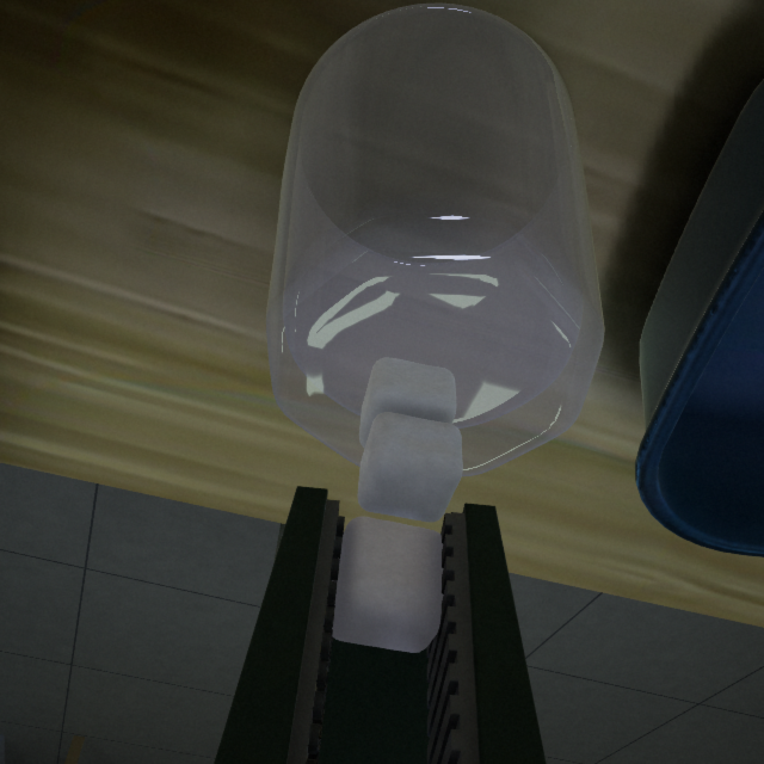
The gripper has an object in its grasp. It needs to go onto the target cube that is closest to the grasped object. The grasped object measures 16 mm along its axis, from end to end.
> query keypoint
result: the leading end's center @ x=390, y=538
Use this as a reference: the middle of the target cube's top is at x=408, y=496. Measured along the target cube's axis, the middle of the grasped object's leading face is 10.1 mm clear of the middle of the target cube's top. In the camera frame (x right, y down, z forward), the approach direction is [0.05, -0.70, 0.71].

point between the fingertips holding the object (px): x=388, y=563
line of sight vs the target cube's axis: 53 degrees
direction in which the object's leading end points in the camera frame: [0.06, -0.69, 0.72]
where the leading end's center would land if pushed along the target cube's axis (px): x=393, y=488
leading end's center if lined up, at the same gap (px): x=406, y=547
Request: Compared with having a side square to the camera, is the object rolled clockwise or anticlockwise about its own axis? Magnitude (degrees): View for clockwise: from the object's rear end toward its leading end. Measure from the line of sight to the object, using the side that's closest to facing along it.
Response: clockwise, 12 degrees
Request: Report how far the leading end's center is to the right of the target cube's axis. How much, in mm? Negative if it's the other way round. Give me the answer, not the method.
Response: -3
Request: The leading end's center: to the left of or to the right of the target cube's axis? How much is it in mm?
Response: left, 3 mm
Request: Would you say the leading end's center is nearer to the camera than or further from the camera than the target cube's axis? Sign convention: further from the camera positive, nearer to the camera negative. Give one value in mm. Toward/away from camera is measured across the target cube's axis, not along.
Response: -2
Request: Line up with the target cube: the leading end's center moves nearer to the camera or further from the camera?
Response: further
